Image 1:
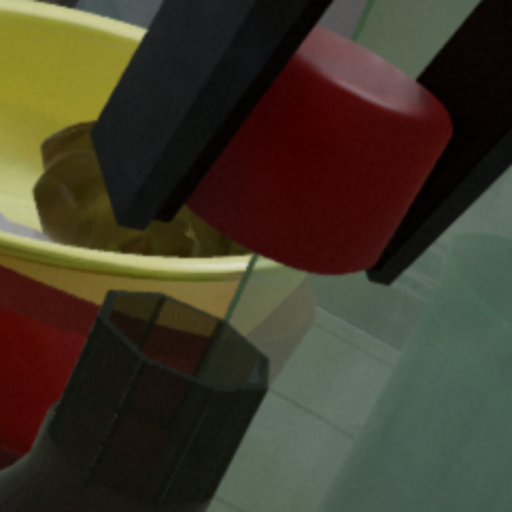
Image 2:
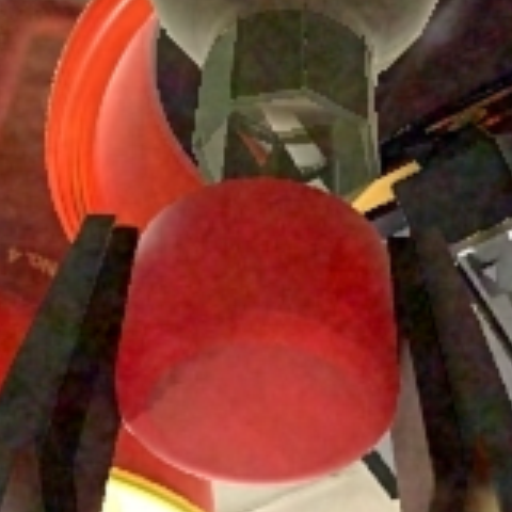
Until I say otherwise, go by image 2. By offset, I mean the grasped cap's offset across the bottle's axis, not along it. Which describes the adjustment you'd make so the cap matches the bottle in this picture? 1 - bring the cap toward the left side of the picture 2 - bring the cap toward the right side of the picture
2

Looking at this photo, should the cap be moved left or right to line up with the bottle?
It should be moved right.

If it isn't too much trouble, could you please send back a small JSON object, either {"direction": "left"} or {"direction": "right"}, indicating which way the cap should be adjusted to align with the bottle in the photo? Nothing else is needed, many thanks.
{"direction": "right"}

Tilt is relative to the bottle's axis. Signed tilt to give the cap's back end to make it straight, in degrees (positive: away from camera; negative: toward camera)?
+4°
